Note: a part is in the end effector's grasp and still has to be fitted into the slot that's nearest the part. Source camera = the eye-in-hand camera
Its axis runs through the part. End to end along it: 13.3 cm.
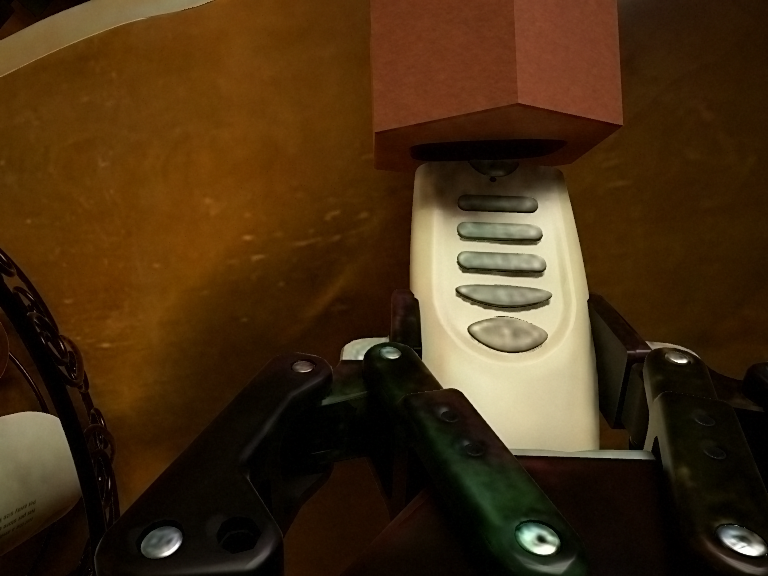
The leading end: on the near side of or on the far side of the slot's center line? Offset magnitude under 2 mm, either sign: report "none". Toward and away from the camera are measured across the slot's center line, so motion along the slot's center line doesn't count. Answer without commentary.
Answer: none
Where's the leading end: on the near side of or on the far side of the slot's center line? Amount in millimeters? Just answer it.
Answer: 0.8 mm to the far side
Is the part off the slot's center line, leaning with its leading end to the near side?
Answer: No
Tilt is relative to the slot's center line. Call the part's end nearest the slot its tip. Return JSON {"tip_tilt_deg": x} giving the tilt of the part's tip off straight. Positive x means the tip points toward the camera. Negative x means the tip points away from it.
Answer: {"tip_tilt_deg": -29}
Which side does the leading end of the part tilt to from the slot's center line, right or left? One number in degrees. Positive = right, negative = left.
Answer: -1
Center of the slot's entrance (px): [485, 150]
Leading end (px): [486, 180]
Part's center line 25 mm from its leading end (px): [490, 241]
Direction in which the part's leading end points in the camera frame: [0.03, -0.86, 0.51]
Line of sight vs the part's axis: 49 degrees
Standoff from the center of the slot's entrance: 9.8 mm
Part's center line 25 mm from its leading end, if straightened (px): [489, 255]
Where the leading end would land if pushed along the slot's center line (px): [485, 151]
